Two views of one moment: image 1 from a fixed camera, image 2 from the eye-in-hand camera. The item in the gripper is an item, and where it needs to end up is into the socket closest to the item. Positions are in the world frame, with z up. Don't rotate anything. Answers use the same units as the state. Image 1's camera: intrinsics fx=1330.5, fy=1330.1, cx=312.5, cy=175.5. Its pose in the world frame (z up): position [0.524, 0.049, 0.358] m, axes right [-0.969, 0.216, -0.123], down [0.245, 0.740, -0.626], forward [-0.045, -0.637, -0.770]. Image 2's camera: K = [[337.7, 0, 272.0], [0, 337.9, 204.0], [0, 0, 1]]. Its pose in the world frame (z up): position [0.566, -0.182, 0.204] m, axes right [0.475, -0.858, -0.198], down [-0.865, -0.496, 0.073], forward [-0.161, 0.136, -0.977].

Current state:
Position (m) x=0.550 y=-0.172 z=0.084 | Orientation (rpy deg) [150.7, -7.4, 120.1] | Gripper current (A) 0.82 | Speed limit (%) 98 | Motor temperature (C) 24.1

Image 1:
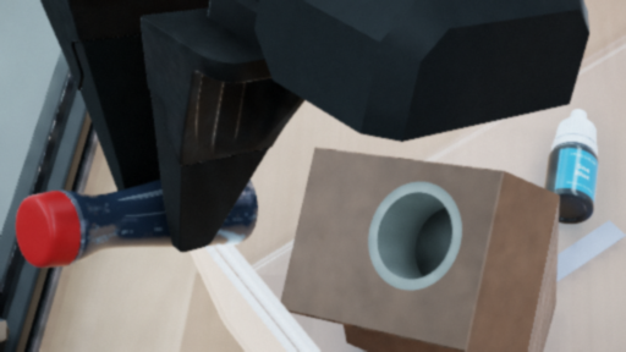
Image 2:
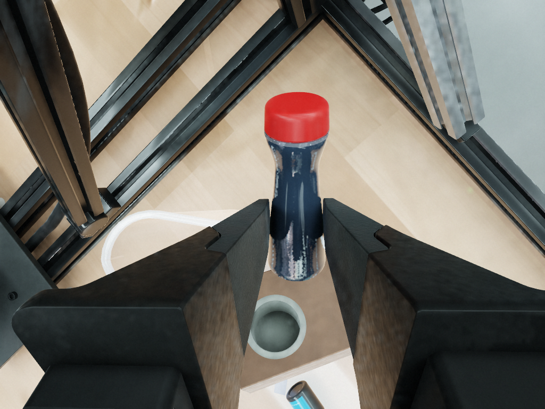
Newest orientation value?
[150.7, -7.4, 120.1]

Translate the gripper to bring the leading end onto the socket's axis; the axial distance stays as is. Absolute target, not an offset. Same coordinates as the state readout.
x=0.537 y=-0.166 z=0.091
